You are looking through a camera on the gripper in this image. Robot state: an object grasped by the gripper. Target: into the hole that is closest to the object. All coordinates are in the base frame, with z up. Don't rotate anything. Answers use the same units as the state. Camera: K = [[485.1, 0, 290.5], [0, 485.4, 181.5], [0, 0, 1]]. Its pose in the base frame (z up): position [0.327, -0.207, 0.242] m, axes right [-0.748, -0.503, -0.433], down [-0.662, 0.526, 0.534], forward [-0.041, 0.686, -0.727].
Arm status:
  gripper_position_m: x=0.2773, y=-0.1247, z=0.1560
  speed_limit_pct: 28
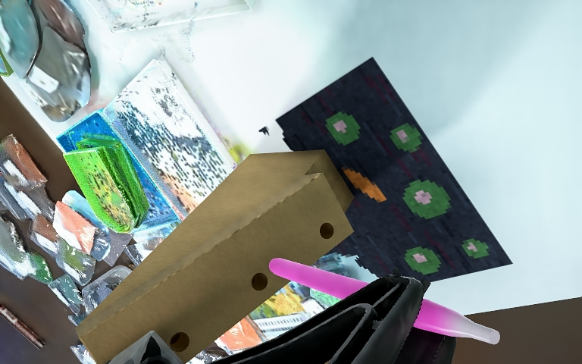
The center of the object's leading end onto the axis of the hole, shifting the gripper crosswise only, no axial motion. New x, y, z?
x=0.2657, y=-0.1205, z=0.1575
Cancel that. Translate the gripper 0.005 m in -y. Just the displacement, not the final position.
x=0.0000, y=-0.0050, z=0.0000
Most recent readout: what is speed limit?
28%
